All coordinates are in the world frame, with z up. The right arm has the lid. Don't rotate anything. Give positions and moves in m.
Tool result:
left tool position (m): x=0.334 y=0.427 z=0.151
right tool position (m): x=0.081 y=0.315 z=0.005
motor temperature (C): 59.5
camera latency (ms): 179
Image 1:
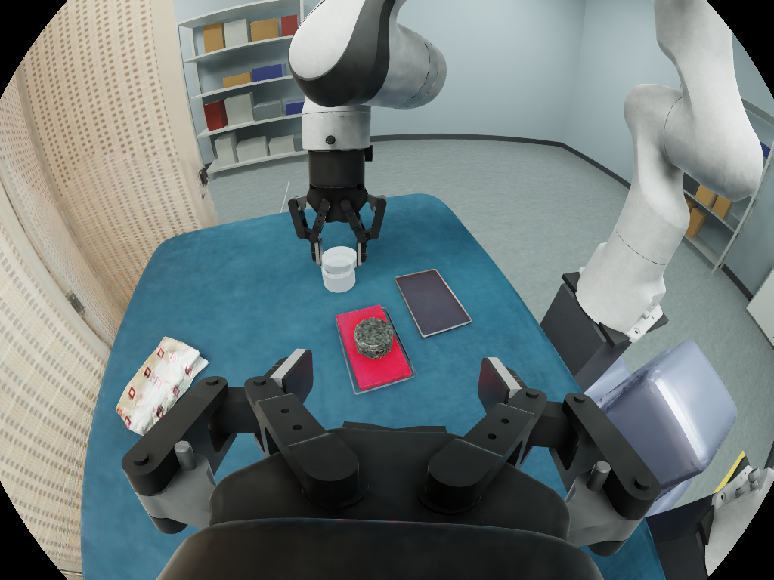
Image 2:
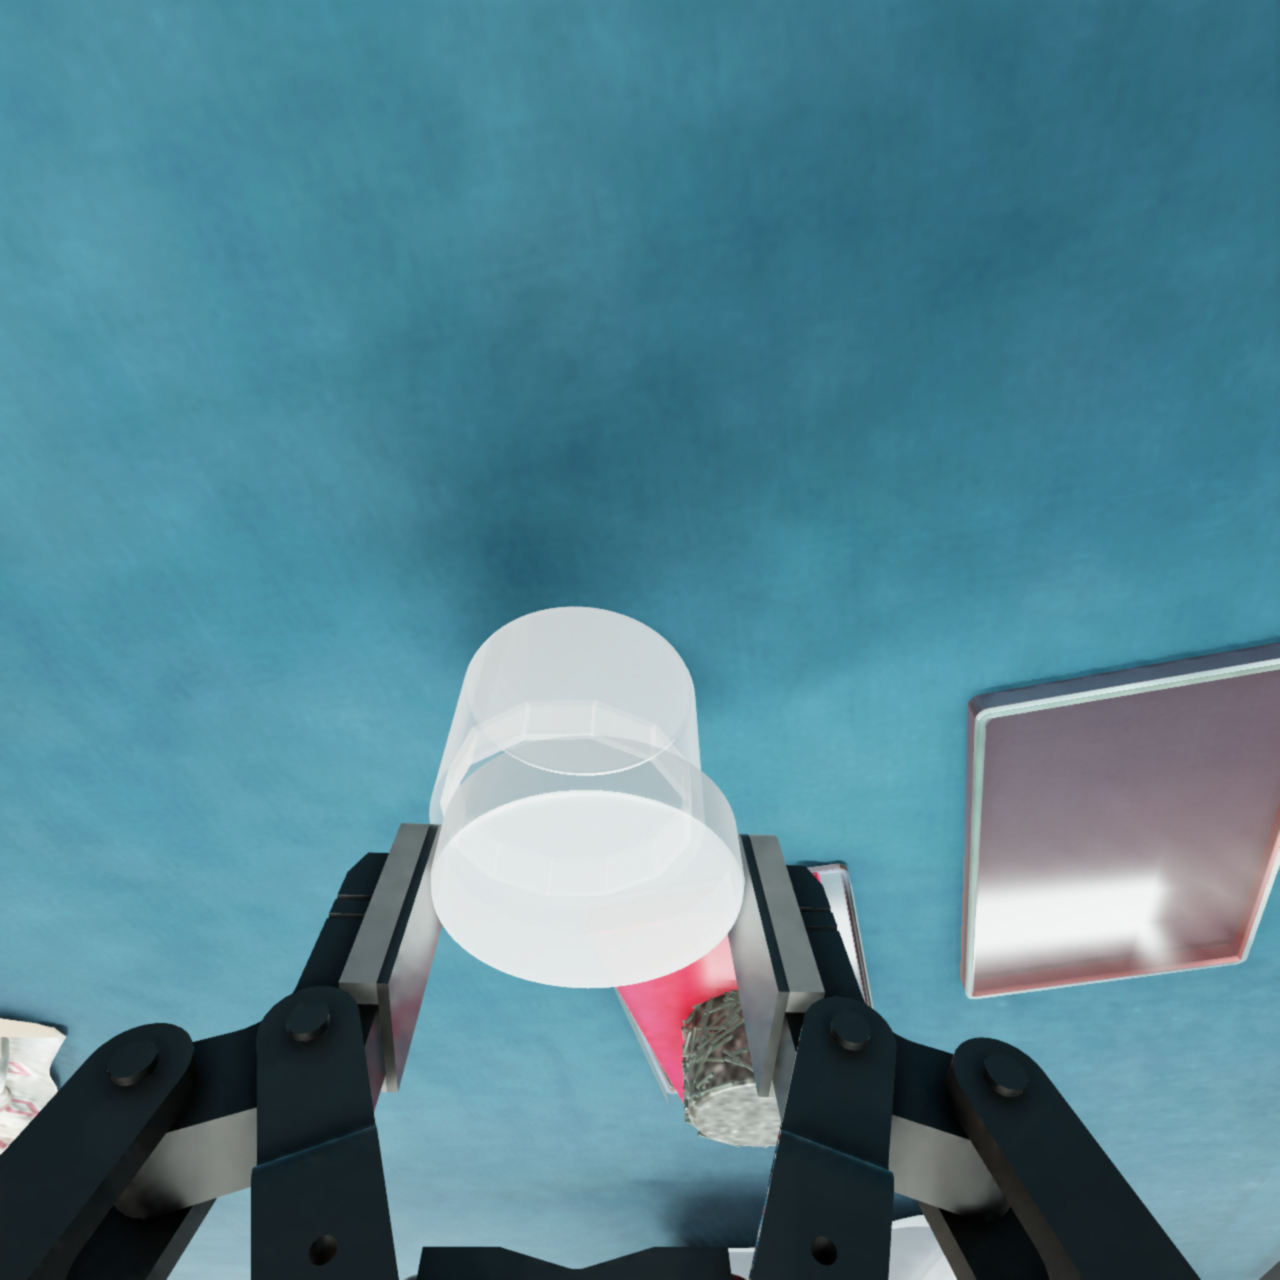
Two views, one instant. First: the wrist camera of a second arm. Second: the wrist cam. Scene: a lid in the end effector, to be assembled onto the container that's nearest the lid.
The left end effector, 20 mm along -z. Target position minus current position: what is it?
x=0.000 y=0.000 z=-0.020
